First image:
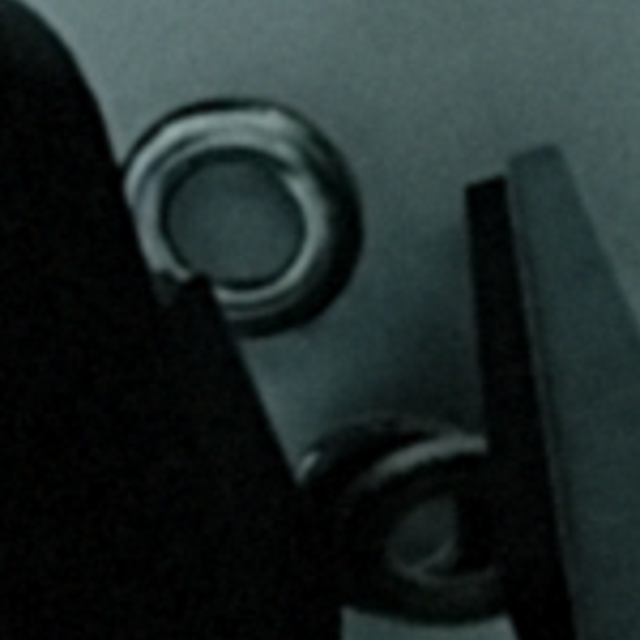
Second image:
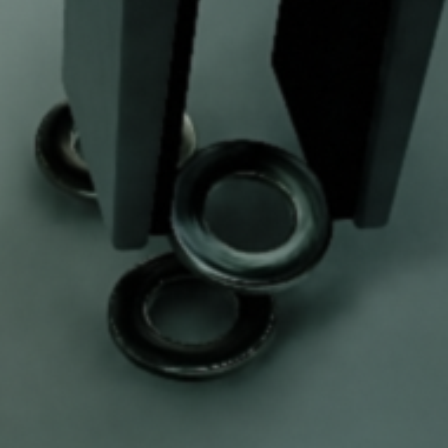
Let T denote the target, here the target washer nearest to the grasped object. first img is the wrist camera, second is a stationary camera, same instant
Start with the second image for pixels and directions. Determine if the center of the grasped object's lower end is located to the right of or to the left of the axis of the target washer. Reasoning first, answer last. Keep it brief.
Leading end at (246, 220), target washer at (192, 308)
Gap along the axis ≈ 9.2 mm
Pushed straight on, it lands at (244, 274)
Its miss has a component of 51.7 px right
Scale that way ≈ 8.63 px/mm
Offset = 51.7 / 8.63 = 6.0 mm
Answer: right
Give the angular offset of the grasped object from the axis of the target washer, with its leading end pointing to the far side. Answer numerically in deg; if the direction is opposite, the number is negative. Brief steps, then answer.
Leading end at (246, 220)
10 mm back along its center line: (261, 177)
If it were straight, that would be at (248, 158)
The difference has a component of 15.3 px to the near side
At about 6.27 px/mm, that's 15.3 / 6.27 = 2.4 mm
Its rear end leans asin(2.4 / 10) = 14° that way, so its leading end points to the far side
Answer: +14
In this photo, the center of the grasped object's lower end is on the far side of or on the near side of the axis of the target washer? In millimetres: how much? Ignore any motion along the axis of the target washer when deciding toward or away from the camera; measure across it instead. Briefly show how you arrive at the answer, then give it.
The second image: leading end at (246, 220), target washer at (192, 308)
The first image: leading end at (454, 528), target washer at (394, 526)
Let g be the gap along the axis, d the offset away from the second image's camera, and s the offset to the right in the second image
s ≈ 6.0 mm
In the second image it looks 10.3 mm out along the axis: 0.68 g + 0.73 d - 0.01 s = 10.3
In the first image it looks -0.5 mm out along the axis: 0.55 g - 0.81 d - 0.18 s = -0.5
Solving: g = 9.3 mm, d = 5.6 mm
Answer: far side, 5.6 mm
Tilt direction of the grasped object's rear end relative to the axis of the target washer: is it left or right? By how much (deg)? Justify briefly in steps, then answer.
Leading end at (246, 220)
10 mm back along its center line: (261, 177)
If it were straight, that would be at (248, 158)
The difference has a component of 13.5 px right
At about 8.88 px/mm, that's 13.5 / 8.88 = 1.5 mm
Its rear end leans asin(1.5 / 10) = 9° that way, so its leading end points left
Answer: right, 9 degrees
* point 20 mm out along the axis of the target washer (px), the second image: (194, 187)
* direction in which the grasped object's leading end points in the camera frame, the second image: [-0.08, 0.47, 0.88]
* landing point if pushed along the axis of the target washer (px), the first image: (461, 466)
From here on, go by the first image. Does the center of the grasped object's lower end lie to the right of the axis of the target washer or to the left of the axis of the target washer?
right
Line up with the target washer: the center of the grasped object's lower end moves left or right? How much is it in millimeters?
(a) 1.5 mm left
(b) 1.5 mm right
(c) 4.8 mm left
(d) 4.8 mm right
c
